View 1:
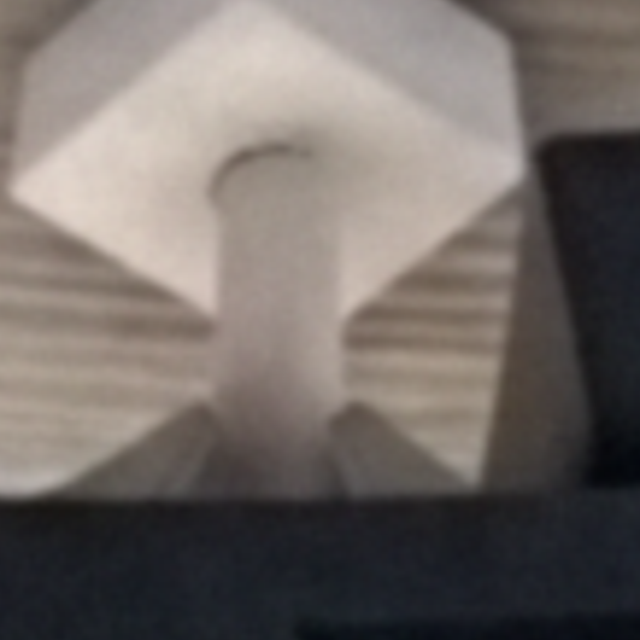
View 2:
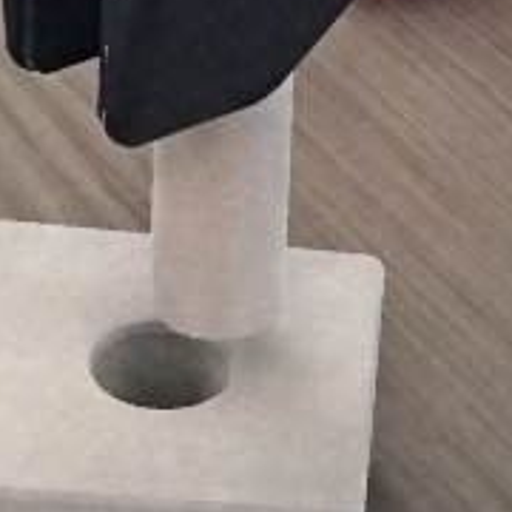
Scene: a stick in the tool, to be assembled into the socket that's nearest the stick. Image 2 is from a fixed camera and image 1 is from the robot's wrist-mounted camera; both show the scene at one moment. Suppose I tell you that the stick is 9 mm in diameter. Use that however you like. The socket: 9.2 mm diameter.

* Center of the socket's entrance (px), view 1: (273, 194)
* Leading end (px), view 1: (279, 189)
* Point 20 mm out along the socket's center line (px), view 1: (270, 384)
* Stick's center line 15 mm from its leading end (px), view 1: (277, 337)
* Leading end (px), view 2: (217, 302)
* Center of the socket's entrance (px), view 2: (162, 360)
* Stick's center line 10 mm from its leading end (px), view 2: (220, 181)
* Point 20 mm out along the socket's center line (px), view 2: (173, 111)
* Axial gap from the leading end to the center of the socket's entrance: 4 mm
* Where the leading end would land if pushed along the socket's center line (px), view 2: (215, 345)
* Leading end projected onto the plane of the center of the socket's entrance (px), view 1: (279, 158)
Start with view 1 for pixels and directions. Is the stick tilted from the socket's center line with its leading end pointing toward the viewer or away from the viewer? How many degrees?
2° toward
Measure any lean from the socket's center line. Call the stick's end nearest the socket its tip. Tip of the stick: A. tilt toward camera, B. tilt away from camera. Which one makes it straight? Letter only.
B
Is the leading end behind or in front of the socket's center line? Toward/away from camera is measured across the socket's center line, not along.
In front
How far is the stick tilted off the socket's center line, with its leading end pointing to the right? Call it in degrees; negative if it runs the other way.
0
